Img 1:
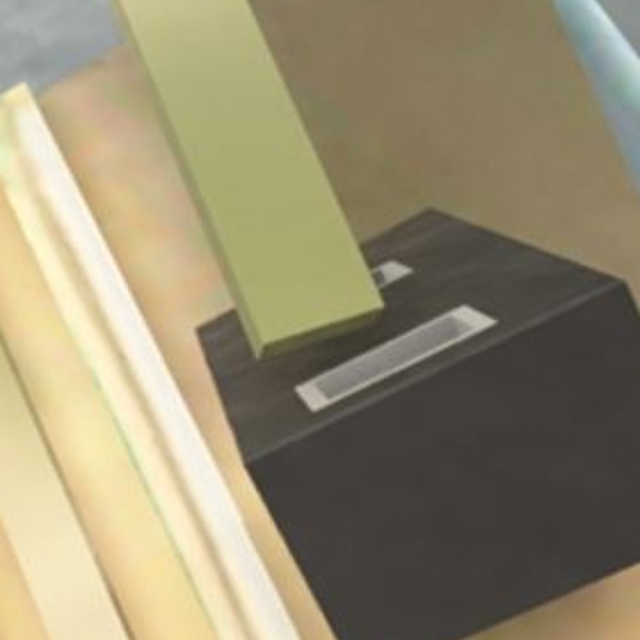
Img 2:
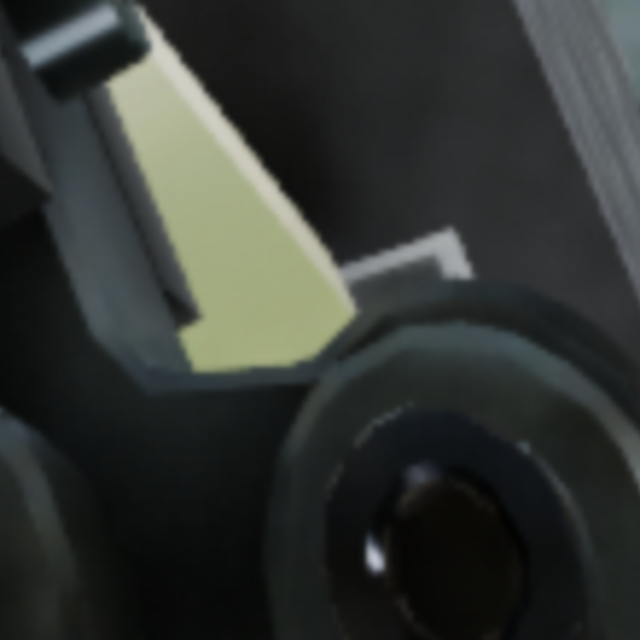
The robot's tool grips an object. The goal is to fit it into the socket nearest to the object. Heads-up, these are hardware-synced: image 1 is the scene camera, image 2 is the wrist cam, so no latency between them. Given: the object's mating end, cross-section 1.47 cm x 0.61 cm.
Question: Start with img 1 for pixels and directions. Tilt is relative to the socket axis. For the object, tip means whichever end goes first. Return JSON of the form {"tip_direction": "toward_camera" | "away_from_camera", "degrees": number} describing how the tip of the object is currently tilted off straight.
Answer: {"tip_direction": "toward_camera", "degrees": 26.5}
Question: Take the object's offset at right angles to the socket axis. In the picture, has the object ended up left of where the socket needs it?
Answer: Yes
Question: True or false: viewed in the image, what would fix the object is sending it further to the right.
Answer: True
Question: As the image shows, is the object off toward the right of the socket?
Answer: No
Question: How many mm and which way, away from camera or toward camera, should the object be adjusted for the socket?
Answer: 3.0 mm toward the camera.
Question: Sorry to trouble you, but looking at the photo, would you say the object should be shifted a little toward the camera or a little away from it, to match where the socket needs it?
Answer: toward
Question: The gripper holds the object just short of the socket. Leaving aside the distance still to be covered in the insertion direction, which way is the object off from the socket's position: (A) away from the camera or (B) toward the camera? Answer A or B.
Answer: A
